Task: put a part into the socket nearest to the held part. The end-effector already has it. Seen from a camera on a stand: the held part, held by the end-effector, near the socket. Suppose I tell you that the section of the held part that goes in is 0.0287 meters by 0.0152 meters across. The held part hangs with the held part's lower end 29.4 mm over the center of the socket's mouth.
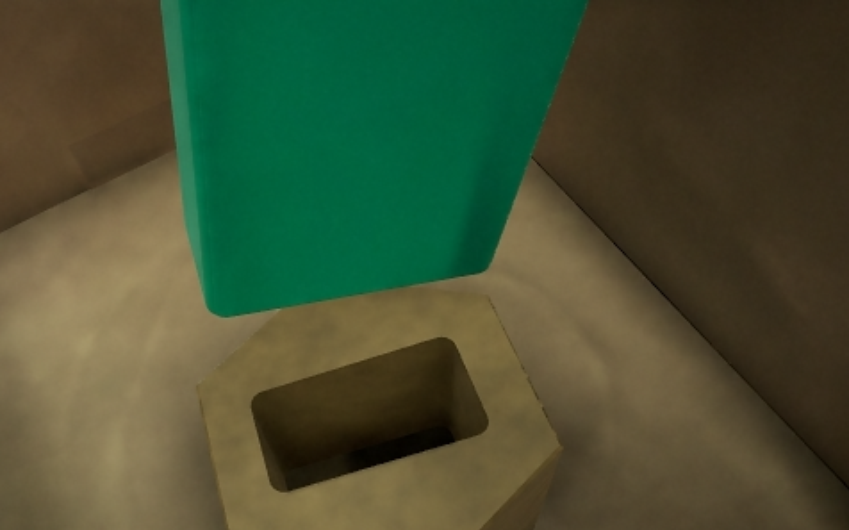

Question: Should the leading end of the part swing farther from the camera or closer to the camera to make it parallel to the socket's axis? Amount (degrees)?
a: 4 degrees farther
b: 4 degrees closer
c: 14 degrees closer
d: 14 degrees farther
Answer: a
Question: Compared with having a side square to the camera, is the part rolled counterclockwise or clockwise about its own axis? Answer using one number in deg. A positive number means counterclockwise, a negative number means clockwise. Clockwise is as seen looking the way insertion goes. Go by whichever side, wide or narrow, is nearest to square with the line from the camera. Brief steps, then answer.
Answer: Across its leading end, its midline runs from (194, 265) to (467, 220)
Square to the camera, that would run from (195, 228) to (478, 256)
So it's rolled about 21° counterclockwise
=> 21
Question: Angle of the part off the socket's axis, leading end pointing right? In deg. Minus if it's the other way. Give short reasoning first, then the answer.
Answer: Leading end at (334, 242)
20 mm back along its center line: (357, 49)
If it were straight, that would be at (303, 68)
The difference has a component of 57.1 px right
At about 13.12 px/mm, that's 57.1 / 13.12 = 4.4 mm
Its tail end leans asin(4.4 / 20) = 13° that way, so its leading end points left
=> -13
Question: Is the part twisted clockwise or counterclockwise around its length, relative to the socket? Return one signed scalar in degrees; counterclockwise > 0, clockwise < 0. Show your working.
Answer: Across its leading end, its midline runs from (194, 265) to (467, 220)
Matched to the socket, that would run from (194, 264) to (468, 222)
So it's rolled about 1° counterclockwise
=> 1
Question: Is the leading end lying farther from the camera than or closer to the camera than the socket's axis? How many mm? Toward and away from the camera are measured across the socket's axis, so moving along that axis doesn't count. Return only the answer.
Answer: 3.9 mm farther
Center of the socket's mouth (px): (364, 412)
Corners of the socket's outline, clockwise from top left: (247, 395), (450, 333), (493, 430), (273, 496)
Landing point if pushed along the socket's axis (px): (360, 387)
